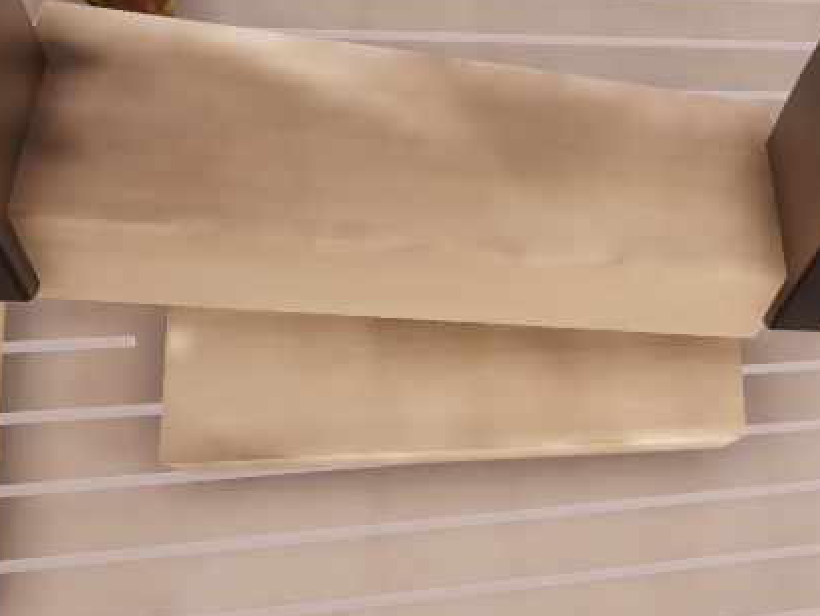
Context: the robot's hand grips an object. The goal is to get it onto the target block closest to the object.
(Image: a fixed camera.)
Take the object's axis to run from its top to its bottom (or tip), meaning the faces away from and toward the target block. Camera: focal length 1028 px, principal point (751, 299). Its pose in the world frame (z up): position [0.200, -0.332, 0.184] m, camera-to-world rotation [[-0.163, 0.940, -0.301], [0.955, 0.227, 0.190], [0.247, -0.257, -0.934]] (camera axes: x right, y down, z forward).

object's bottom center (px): (433, 225)
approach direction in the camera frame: [-0.25, 0.26, 0.93]
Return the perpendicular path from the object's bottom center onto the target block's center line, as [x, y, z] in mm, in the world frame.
[9.2, 6.5, 0.0]
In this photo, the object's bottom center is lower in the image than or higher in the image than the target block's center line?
higher
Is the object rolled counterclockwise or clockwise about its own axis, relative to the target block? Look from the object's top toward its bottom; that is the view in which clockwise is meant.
clockwise
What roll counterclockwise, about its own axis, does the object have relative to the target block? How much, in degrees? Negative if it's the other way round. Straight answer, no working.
-2
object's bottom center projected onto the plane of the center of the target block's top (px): (440, 285)
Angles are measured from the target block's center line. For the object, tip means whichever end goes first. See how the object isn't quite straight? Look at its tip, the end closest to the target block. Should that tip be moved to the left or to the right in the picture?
Right
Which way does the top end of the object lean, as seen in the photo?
Right
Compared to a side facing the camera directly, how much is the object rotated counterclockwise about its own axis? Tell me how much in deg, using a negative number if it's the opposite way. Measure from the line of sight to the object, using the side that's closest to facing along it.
5
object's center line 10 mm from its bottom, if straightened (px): (428, 194)
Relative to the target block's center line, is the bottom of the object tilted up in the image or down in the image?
down
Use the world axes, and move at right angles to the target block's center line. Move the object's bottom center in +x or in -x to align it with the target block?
+x
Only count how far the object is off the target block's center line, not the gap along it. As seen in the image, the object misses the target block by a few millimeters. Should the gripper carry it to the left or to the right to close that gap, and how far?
To the right, 5 mm
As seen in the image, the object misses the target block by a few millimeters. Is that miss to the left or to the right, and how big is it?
To the left, 5 mm
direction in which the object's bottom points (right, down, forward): [-0.33, 0.50, 0.80]
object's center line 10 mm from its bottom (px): (440, 173)
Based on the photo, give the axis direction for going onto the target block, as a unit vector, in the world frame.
[0.00, 0.00, -1.00]
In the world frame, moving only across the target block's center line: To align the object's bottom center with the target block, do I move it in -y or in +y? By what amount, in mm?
7 mm +y
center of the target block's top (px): (472, 359)
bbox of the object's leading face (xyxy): [17, 96, 754, 340]
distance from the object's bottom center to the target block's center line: 11 mm
